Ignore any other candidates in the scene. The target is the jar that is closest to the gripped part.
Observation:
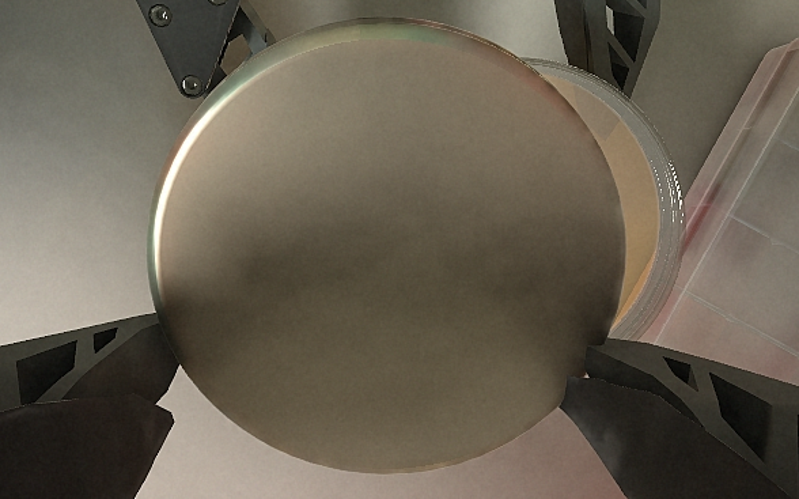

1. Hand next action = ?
Tilt the gripped part's rear end 14.0° toward the top of the picture, pivoting on its leading end. Shift the gripped part 32.6 mm to the right and 2.2 mm toward the top of the picture. Then slide it straight on.
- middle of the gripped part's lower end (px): [383, 251]
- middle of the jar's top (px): [517, 223]
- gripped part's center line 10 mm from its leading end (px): [383, 272]
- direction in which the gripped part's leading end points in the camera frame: [0.03, -0.24, 0.97]
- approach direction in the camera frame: [0.04, 0.00, 1.00]
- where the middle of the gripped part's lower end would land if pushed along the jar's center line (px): [383, 232]
